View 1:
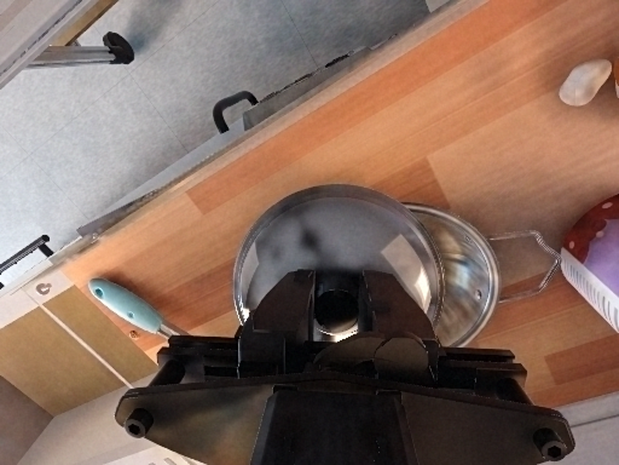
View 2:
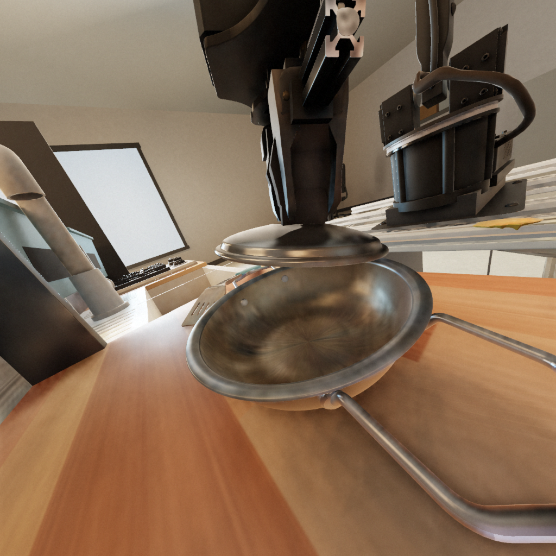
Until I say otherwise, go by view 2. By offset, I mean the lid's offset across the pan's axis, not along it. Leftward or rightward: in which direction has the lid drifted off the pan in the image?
Rightward
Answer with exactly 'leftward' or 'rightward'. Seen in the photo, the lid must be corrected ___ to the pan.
leftward
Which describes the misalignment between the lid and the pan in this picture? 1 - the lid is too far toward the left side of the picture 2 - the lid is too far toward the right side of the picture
2
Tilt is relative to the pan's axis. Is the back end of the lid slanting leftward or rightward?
It slants rightward.
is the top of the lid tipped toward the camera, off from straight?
no
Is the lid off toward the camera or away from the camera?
away from the camera
